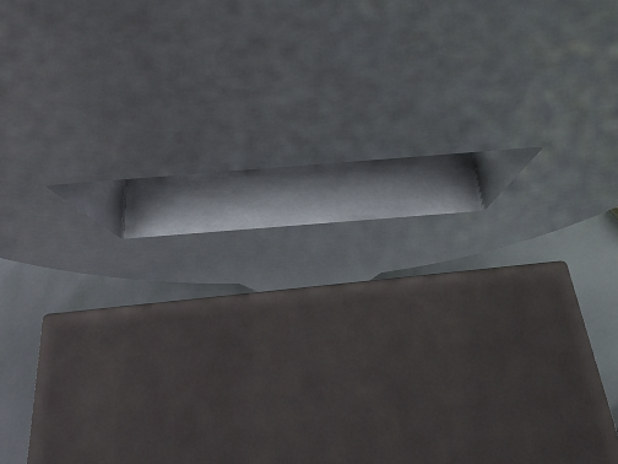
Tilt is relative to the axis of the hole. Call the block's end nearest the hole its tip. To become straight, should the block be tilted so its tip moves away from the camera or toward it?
It should be tilted so its tip moves toward the camera.
